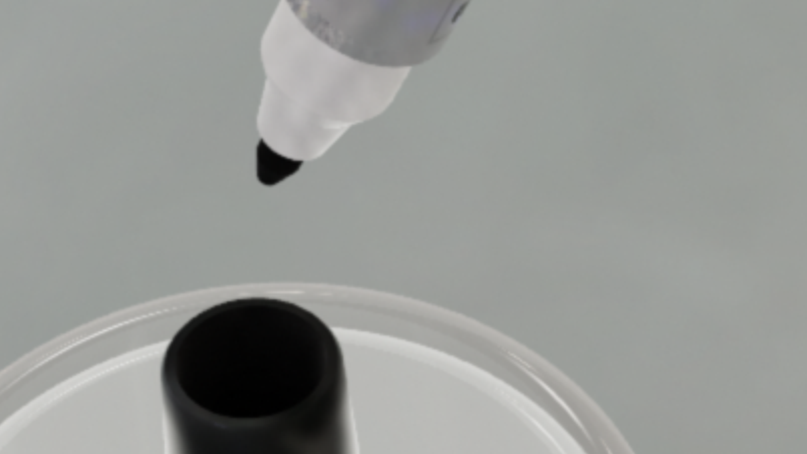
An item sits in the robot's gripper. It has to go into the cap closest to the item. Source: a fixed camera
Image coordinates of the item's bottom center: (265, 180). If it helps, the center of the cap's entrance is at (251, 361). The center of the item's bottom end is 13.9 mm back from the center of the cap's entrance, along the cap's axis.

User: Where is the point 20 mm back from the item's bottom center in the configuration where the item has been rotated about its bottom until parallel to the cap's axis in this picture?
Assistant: (247, 17)

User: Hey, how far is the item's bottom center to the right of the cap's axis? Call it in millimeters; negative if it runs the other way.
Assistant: 3.0

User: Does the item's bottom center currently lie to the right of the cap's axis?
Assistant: Yes

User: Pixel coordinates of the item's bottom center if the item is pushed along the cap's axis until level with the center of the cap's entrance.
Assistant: (277, 289)

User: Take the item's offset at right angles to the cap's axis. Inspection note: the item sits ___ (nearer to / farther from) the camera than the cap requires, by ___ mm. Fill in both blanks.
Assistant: Farther from, 8.4 mm

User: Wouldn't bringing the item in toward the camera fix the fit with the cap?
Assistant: Yes

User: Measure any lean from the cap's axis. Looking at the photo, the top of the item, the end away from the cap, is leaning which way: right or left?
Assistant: right

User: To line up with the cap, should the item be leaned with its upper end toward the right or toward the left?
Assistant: Its upper end should be leaned toward the left.

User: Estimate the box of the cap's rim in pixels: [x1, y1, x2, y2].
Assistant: [175, 306, 327, 418]

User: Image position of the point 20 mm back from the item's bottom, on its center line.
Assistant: (348, 29)

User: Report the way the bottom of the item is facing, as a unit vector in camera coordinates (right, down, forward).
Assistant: [-0.38, 0.63, 0.68]
